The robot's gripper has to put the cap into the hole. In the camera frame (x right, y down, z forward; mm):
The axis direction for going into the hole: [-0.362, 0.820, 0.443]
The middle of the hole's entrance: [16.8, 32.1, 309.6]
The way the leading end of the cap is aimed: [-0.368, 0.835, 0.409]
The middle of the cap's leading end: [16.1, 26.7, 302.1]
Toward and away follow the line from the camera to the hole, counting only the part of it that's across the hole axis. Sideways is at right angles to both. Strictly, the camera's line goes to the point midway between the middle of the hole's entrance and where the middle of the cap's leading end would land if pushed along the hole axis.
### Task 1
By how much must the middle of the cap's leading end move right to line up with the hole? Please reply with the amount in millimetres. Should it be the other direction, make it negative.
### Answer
+2
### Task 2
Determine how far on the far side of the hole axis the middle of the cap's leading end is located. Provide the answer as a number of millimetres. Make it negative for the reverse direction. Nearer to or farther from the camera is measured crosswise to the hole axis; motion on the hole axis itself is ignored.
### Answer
-5
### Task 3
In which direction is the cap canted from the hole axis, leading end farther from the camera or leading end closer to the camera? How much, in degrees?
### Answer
closer, 2°
